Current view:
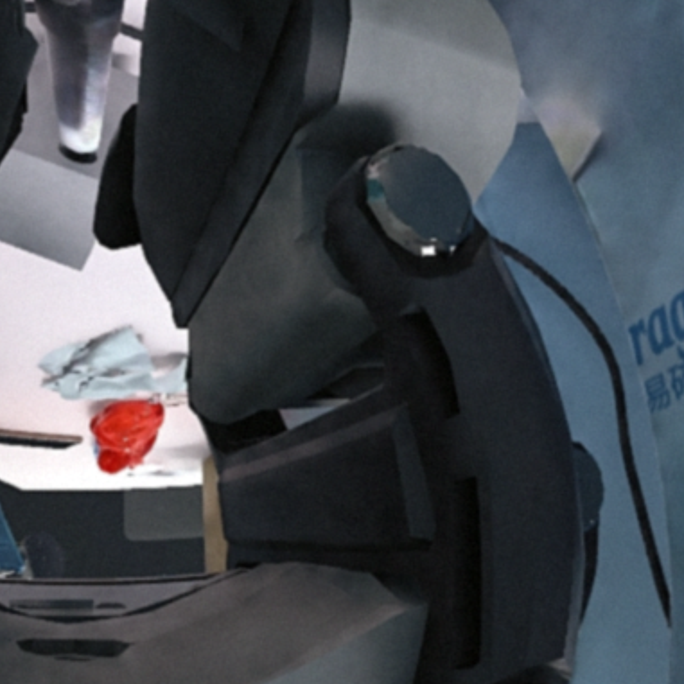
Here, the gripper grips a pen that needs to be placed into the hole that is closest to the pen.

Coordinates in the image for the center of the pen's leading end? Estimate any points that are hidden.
[79, 148]
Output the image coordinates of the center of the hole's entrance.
[77, 152]
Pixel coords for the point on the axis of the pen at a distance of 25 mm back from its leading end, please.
[78, 125]
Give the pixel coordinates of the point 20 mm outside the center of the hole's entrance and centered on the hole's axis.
[93, 106]
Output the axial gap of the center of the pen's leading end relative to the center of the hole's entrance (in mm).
2 mm
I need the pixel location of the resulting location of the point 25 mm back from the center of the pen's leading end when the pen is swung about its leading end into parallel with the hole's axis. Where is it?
[99, 87]
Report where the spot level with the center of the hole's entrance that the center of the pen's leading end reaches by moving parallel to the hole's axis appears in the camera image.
[77, 152]
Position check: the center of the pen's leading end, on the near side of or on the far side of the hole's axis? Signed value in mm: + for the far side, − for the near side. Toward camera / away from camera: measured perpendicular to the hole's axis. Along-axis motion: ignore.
0
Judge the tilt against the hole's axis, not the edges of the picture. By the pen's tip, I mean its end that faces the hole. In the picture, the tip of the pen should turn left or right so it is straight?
left
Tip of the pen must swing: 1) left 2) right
1
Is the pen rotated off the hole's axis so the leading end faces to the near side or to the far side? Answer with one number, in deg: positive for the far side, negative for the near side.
28.4
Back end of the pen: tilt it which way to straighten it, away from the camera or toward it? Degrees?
Away from the camera, 28.4°
